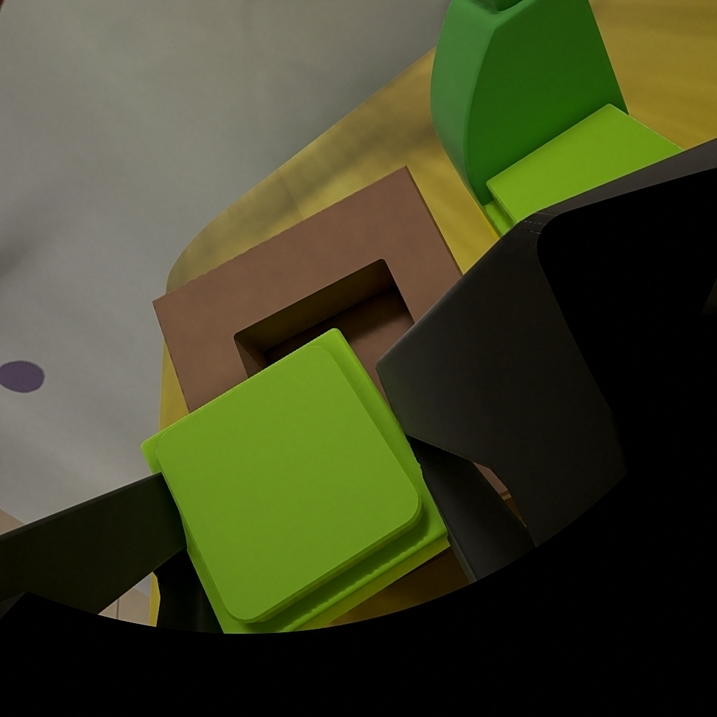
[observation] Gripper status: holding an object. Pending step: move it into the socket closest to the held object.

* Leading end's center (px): [320, 502]
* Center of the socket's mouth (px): [338, 372]
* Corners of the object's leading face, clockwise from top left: [190, 470], [355, 370], [462, 538], [278, 655]
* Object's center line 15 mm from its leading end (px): [298, 486]
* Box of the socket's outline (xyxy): [232, 257, 459, 493]
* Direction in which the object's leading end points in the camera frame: [0.14, 0.36, 0.92]
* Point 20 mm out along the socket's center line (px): [300, 347]
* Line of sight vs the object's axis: 14 degrees
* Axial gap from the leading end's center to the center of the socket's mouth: 11 mm
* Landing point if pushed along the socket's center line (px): [339, 502]
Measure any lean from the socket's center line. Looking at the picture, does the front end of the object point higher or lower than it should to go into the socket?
lower
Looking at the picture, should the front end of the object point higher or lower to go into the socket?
higher
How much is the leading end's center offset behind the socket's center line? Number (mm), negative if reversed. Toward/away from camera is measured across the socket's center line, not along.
-8
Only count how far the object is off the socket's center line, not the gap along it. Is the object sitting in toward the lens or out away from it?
in
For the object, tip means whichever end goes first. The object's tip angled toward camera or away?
away
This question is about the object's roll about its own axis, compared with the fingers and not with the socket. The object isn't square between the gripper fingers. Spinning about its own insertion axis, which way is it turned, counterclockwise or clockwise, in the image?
counterclockwise
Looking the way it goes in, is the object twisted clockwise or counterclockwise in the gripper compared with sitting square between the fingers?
It's twisted counterclockwise in the gripper.
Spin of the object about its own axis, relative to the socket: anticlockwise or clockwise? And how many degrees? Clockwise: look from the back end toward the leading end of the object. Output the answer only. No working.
9 degrees anticlockwise
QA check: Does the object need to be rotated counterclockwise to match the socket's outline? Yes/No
No
